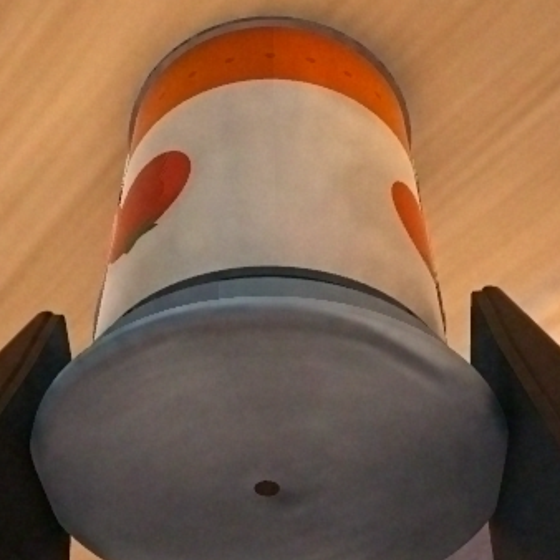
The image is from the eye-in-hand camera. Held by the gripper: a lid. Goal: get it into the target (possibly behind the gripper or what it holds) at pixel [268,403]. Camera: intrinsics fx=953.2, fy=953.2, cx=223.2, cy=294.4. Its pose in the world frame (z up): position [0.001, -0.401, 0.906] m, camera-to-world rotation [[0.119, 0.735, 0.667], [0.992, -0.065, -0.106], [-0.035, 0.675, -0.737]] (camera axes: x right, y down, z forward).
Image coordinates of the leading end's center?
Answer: (268, 426)

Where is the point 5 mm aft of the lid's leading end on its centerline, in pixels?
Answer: (268, 465)

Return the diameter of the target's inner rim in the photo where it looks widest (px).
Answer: 347 px

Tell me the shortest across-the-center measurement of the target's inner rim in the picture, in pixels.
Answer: 230 px

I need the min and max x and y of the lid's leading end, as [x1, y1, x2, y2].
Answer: [67, 274, 472, 539]

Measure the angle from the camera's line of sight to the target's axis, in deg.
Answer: 49°

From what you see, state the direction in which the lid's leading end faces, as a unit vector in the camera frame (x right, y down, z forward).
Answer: [0.04, -0.68, 0.73]

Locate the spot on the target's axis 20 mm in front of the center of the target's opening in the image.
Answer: (268, 546)

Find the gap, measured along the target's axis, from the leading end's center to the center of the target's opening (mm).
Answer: 13.8 mm

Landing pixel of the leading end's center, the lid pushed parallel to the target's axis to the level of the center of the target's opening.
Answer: (268, 331)

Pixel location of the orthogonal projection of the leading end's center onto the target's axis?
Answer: (268, 498)

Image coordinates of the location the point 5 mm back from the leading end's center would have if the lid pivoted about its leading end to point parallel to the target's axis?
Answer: (268, 465)

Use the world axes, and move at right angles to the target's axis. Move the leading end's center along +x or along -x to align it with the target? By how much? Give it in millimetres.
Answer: +x, 12.3 mm

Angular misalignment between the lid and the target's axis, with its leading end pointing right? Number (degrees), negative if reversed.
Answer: 0

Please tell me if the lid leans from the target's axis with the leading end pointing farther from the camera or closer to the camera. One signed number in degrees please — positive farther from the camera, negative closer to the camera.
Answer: 0

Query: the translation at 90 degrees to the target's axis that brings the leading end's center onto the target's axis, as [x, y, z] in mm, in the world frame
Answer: [12.3, -1.0, 0.0]

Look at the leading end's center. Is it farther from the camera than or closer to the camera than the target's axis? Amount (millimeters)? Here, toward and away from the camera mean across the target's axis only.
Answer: closer, 12.4 mm

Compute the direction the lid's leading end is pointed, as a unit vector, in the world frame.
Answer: [0.00, 0.00, -1.00]
